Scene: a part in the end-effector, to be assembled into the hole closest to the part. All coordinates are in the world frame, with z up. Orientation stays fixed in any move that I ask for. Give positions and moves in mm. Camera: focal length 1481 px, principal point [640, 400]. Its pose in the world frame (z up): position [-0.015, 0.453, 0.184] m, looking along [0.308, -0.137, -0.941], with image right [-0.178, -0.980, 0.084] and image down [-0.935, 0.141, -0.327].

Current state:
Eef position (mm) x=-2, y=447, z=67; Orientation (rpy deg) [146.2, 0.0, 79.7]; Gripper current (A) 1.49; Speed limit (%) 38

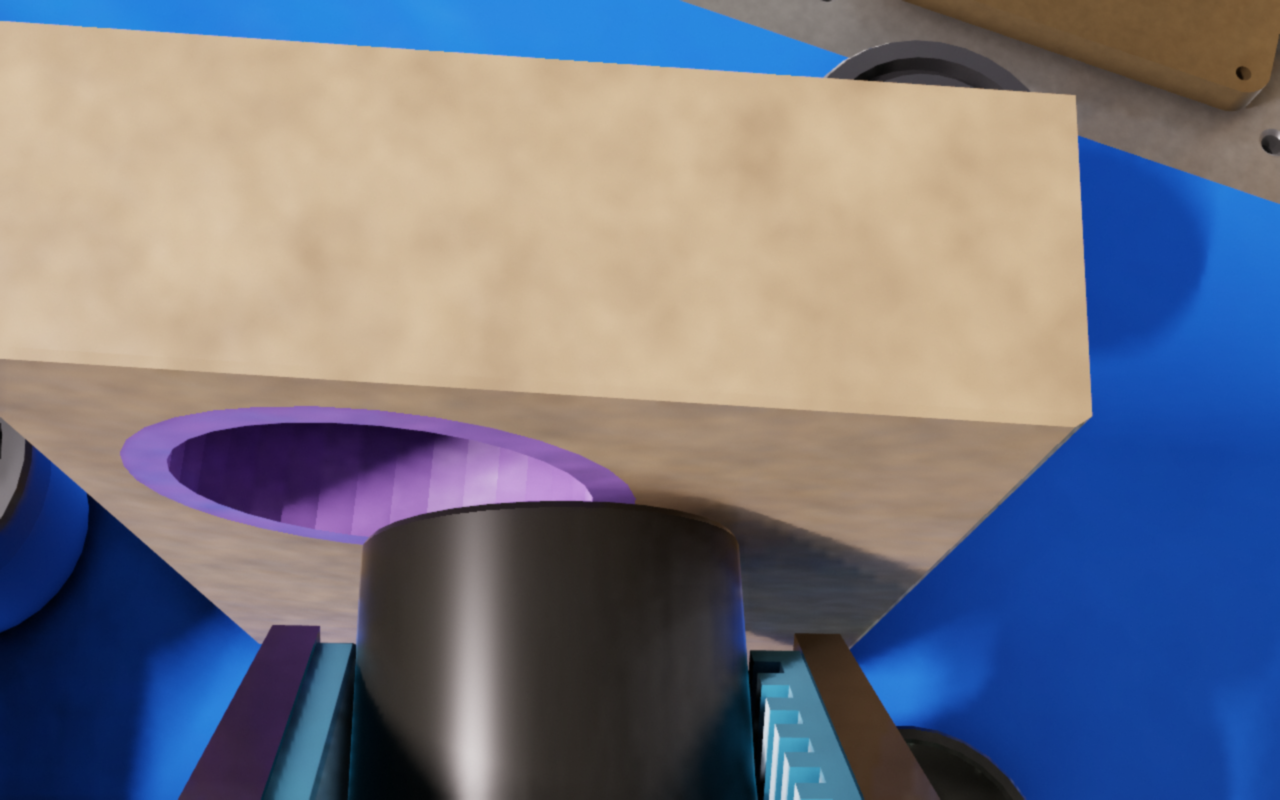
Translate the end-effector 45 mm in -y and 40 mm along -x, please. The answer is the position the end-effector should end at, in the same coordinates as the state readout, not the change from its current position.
x=-42, y=402, z=67
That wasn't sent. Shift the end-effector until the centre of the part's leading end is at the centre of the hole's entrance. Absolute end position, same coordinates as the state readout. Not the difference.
x=3, y=459, z=72
